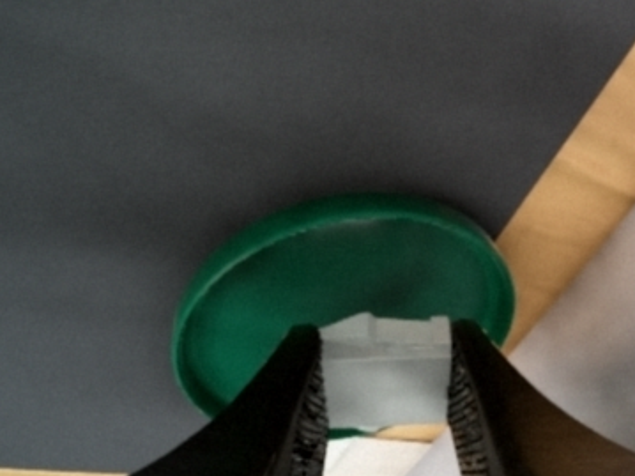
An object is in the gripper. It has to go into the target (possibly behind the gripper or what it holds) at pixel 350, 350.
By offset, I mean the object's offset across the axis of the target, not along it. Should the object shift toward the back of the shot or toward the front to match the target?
Toward the back
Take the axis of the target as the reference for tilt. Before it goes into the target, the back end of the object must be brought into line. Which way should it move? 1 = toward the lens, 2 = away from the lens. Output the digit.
2
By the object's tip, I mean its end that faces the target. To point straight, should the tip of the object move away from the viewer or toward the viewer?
toward
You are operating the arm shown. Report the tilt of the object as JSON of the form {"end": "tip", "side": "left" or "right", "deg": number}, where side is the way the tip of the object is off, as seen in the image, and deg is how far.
{"end": "tip", "side": "right", "deg": 11}
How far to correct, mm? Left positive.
6.7 mm
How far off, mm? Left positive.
-6.7 mm
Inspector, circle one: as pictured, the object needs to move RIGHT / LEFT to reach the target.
Left
